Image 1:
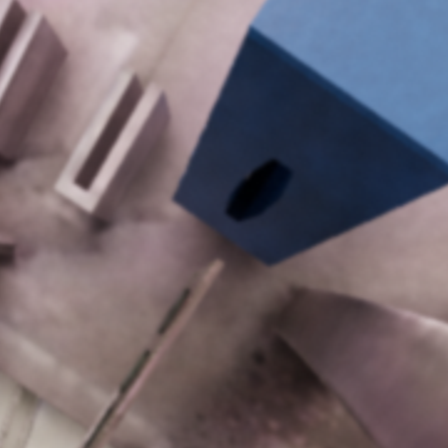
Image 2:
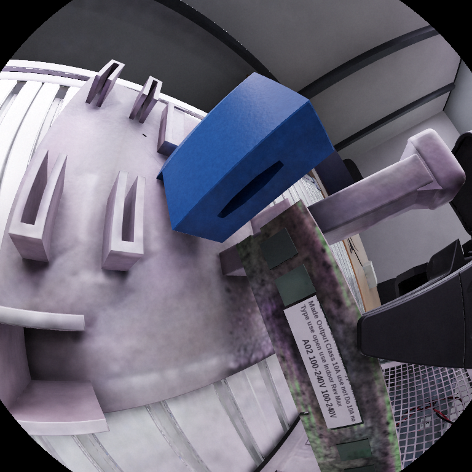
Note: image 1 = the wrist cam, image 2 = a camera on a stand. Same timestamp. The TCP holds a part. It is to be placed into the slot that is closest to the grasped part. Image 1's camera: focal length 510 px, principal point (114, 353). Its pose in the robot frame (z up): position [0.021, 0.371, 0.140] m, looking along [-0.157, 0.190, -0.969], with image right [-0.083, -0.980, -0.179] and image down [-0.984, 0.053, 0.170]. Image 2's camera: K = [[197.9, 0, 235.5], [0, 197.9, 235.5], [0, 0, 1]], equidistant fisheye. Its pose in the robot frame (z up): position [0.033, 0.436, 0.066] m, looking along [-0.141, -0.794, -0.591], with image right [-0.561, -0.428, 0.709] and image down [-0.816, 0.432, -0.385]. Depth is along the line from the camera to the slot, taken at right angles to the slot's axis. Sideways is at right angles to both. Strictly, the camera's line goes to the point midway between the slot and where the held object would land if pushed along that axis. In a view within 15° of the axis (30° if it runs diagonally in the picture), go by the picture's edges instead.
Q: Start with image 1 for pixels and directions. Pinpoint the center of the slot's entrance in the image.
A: (253, 196)

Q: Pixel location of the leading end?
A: (206, 269)

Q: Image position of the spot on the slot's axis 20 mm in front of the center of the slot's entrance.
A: (198, 278)

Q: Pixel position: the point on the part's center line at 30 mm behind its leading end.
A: (125, 392)

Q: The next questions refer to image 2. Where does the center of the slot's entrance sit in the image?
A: (249, 191)

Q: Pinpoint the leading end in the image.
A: (267, 224)

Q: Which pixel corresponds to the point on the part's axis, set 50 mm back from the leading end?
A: (323, 355)

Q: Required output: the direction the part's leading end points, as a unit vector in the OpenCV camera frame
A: [-0.31, -0.83, 0.46]

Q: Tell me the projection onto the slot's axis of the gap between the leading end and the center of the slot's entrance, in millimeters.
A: 17.5 mm

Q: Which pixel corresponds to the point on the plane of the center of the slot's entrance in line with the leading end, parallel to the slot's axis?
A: (249, 191)

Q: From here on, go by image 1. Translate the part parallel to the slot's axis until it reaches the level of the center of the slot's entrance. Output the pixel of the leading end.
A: (254, 197)

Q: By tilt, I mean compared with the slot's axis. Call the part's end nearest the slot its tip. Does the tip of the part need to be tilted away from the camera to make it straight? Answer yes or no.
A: yes

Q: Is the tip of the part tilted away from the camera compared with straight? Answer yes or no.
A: no
